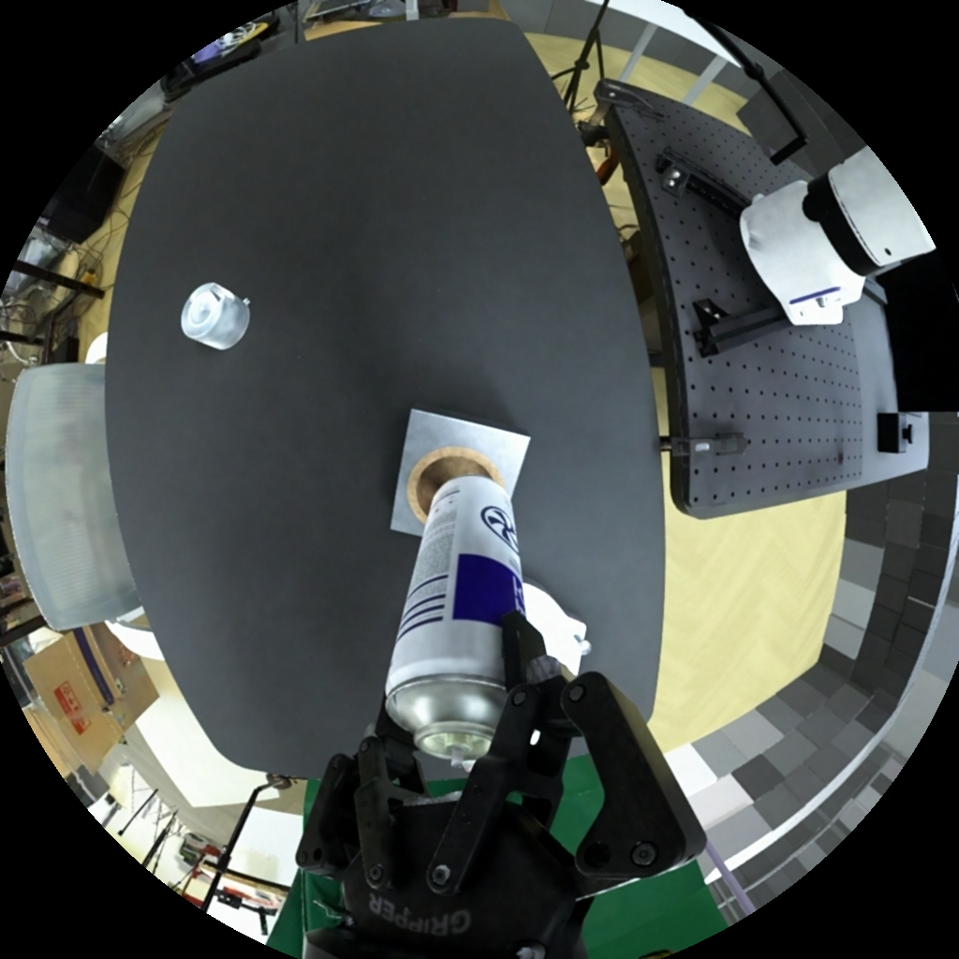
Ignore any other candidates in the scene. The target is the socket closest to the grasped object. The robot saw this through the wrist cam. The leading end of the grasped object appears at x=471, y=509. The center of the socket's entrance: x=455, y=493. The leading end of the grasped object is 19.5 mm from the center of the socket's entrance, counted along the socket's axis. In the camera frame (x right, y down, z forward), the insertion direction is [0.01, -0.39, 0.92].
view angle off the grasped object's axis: 29 deg
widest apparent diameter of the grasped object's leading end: 77 px
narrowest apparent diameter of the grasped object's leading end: 67 px

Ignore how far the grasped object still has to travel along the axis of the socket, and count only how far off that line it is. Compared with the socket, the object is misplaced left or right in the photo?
Right

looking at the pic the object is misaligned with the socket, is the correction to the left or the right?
to the left
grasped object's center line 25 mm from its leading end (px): x=470, y=526

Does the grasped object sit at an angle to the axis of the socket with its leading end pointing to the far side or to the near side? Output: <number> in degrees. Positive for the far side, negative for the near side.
-1
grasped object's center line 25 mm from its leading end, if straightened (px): x=470, y=525
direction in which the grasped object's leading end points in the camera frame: [0.01, -0.41, 0.91]
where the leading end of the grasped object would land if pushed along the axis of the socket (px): x=472, y=498
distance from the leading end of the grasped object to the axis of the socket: 14 mm
